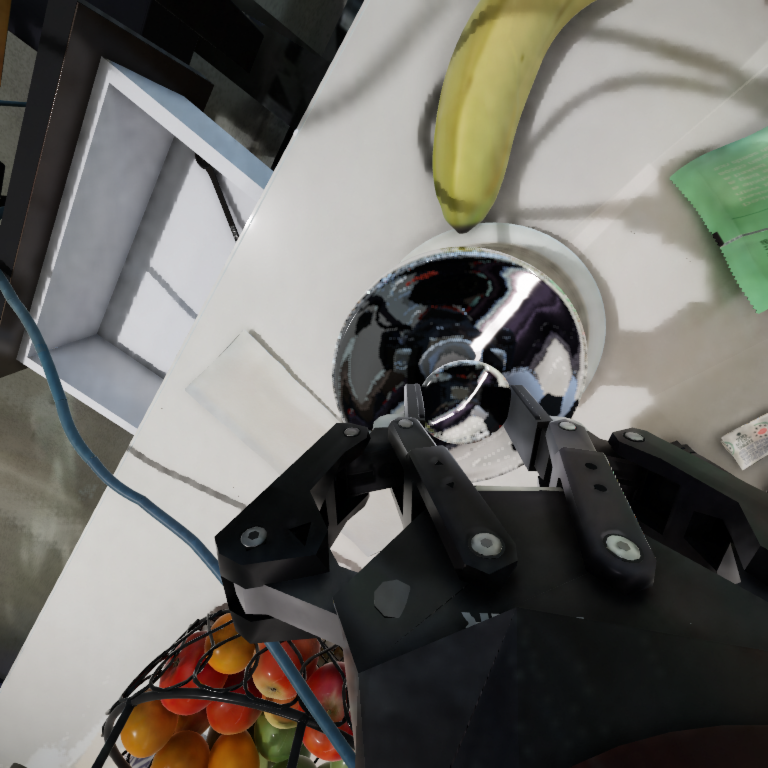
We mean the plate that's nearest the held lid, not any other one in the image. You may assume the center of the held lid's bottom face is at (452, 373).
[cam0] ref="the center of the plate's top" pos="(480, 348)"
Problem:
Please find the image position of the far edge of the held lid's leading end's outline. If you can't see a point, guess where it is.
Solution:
(476, 467)

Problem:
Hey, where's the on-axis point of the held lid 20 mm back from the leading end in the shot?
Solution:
(458, 388)

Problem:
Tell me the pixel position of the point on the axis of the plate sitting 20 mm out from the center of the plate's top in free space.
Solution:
(483, 359)

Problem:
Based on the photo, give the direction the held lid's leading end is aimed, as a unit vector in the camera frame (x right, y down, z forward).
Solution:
[0.04, -0.40, 0.91]

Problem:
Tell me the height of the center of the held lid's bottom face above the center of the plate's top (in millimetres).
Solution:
41.8

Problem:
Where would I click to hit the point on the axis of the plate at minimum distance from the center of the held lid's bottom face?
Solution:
(488, 373)

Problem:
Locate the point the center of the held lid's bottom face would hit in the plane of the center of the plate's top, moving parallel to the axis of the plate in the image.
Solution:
(450, 348)
